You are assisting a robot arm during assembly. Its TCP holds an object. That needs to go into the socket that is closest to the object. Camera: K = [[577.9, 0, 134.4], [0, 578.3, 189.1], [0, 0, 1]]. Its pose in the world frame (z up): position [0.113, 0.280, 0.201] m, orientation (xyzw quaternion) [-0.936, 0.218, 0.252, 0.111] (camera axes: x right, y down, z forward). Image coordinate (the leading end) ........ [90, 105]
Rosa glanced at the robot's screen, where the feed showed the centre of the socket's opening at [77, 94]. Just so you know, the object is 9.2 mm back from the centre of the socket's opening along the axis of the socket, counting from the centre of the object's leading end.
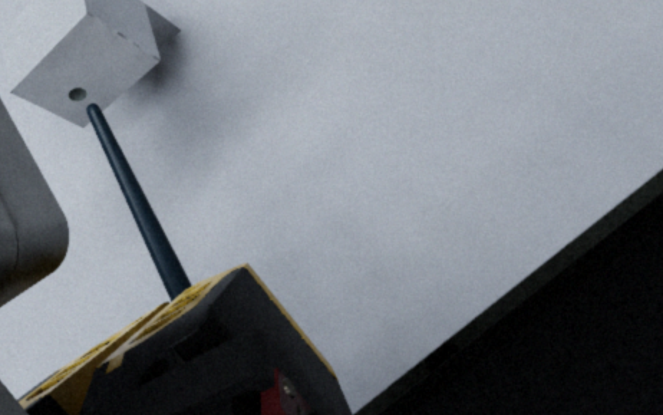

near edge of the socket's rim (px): [76, 87]
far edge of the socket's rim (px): [78, 101]
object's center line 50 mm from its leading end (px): [155, 238]
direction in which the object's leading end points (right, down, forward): [-0.41, -0.84, 0.36]
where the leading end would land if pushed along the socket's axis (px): [87, 85]
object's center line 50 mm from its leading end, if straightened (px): [114, 236]

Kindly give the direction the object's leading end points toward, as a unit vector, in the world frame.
[-0.08, 1.00, -0.01]

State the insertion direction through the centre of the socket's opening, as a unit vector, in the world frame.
[0.00, 0.95, -0.31]

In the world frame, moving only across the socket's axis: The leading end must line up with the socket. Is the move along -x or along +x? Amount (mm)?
-x, 5.1 mm

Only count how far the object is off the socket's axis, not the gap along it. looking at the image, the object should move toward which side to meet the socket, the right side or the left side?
the left side

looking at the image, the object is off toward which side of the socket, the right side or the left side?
the right side

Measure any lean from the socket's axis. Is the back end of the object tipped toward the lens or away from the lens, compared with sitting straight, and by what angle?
Away from the lens, 12°

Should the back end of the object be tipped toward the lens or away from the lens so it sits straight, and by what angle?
Toward the lens, 12°

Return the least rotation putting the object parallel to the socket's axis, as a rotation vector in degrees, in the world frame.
[-18, -1, -4]

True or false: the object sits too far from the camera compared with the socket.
False

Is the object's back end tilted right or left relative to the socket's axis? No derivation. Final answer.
right
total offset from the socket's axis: 5.1 mm
